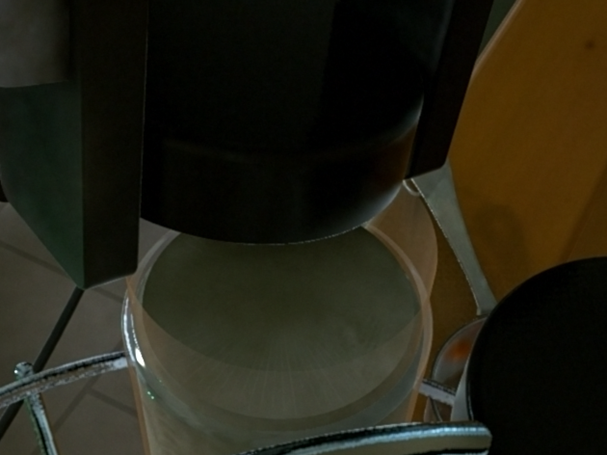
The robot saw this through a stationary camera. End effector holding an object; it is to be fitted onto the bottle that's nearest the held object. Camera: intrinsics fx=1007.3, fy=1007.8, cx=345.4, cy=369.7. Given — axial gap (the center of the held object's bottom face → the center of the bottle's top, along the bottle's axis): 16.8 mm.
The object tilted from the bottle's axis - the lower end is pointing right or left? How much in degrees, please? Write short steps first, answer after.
Lower end at (237, 137)
10 mm back along its center line: (245, 68)
If it were straight, that would be at (235, 77)
The difference has a component of 9.6 px right
At about 8.13 px/mm, that's 9.6 / 8.13 = 1.2 mm
Its top leans asin(1.2 / 10) = 7° that way, so its lower end points left
Answer: 7° left

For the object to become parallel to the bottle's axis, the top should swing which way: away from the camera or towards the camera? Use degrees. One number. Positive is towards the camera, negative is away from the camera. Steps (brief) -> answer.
If it were straight, the object would be seen about 46° from end-on
It's seen about 58° from end-on
Its top leans 58 - 46 = 12° away from the camera, so its lower end points towards the camera
Answer: +12

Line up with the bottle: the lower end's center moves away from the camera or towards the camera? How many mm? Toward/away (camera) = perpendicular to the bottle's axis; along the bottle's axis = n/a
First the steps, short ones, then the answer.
Lower end at (237, 137), bottle at (279, 301)
Gap along the axis ≈ 16.8 mm
Pushed straight on, it lands at (239, 222)
Its miss has a component of 78.5 px away from the camera
Scale that way ≈ 5.52 px/mm
Offset = 78.5 / 5.52 = 14.2 mm
Answer: 14.2 mm towards

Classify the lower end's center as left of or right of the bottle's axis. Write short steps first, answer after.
Lower end at (237, 137), bottle at (279, 301)
Gap along the axis ≈ 16.8 mm
Pushed straight on, it lands at (239, 222)
Its miss has a component of 40.2 px left
Scale that way ≈ 7.09 px/mm
Offset = 40.2 / 7.09 = 5.7 mm
Answer: left
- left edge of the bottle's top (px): (140, 301)
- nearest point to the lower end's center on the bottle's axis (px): (281, 220)
